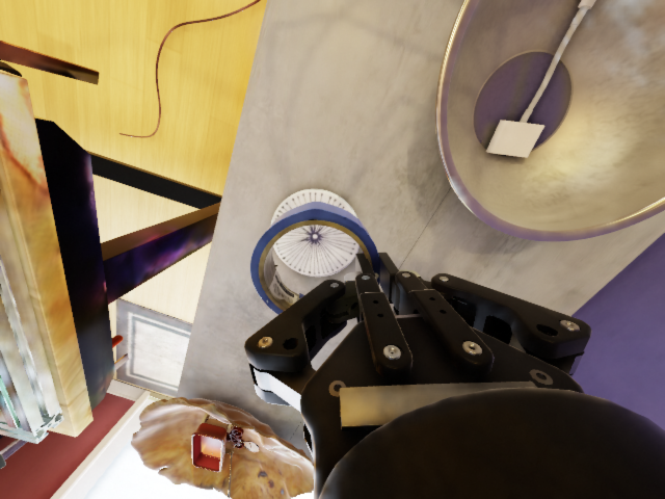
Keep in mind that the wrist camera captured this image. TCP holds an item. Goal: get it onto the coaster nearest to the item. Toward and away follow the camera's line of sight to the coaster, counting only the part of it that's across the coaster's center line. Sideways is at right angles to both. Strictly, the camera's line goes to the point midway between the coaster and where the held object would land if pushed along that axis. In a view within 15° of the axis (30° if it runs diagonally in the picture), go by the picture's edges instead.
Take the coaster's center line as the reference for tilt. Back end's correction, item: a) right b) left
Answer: b
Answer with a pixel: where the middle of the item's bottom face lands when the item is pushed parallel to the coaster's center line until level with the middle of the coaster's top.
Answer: [326, 233]
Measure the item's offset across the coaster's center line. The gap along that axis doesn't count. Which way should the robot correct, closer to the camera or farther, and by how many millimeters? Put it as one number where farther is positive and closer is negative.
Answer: +8.6 mm
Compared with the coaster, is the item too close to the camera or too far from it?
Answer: Too close
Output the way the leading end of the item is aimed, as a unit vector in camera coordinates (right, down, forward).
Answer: [-0.03, -0.39, 0.92]
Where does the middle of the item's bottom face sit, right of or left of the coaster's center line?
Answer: Right
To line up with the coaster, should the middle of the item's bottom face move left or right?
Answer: Left
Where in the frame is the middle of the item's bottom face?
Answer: [317, 259]
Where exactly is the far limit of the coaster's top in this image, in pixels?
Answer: [301, 274]
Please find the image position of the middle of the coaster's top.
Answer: [315, 237]
